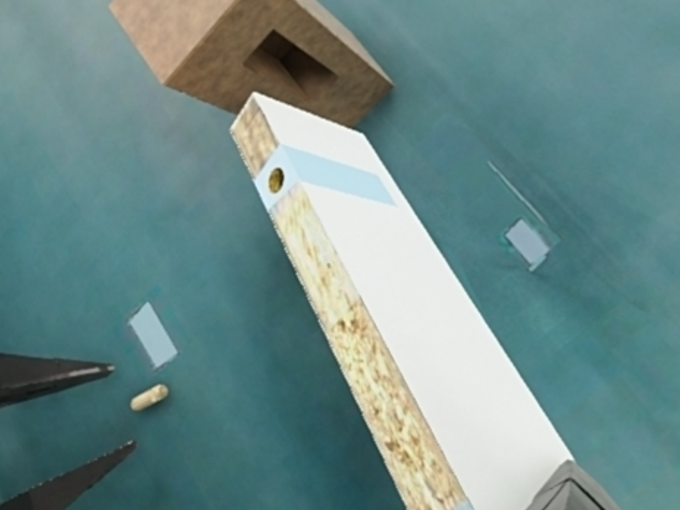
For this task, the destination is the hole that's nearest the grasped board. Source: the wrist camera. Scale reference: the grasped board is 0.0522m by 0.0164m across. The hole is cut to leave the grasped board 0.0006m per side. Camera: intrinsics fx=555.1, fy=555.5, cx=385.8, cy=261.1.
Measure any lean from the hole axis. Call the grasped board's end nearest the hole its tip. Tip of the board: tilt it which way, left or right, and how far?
4.8° to the left

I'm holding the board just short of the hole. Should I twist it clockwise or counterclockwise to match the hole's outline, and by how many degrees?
Clockwise, 12.3 degrees.

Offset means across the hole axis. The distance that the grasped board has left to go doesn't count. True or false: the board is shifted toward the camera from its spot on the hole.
True

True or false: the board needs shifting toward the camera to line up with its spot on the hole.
False

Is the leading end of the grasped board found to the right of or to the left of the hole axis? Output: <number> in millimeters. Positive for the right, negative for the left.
-12.3

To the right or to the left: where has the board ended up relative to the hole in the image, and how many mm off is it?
To the left, 12.3 mm

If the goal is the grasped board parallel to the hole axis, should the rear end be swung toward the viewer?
no

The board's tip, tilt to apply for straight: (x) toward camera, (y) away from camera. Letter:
x

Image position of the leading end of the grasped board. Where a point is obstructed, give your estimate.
(301, 132)

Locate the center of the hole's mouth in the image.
(295, 71)

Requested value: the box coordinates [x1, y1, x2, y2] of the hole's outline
[240, 28, 340, 105]

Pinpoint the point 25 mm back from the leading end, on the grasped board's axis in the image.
(327, 178)

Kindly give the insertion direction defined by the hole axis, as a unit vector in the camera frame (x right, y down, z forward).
[-0.58, -0.78, 0.24]

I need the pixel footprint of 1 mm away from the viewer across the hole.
1.5

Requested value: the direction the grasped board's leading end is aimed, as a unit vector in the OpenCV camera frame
[-0.44, -0.75, 0.49]

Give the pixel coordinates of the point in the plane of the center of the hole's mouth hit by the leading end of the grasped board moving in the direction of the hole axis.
(261, 78)
